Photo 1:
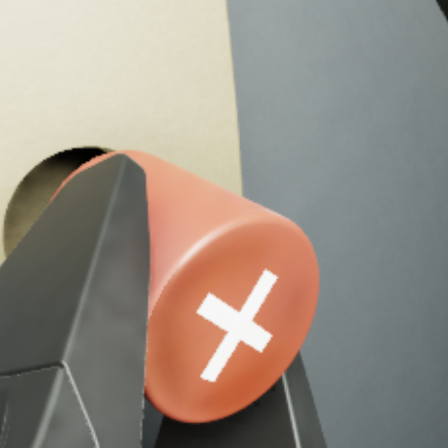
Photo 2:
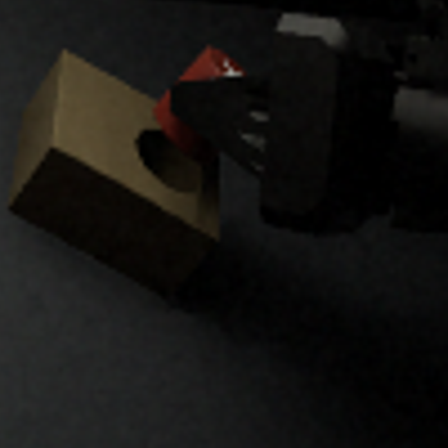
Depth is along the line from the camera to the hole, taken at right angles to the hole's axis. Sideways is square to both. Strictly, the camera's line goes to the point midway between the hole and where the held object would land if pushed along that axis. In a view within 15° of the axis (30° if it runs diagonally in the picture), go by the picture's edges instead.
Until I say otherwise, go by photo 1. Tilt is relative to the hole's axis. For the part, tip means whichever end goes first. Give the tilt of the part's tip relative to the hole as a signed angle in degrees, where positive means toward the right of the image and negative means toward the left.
-12°
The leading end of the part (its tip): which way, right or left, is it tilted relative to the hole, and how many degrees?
Left, 12°
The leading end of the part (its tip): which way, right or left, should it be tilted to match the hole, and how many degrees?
Right, 12°
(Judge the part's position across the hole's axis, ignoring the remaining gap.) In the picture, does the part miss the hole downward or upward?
It misses upward in the picture.
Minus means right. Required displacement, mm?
2 mm
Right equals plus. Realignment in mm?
-2 mm
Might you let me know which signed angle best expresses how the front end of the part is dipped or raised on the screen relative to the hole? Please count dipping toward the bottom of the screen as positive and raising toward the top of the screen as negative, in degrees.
-9°
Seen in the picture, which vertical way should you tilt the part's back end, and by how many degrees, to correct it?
Up, 9°
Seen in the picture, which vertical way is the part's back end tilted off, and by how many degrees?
Down, 9°
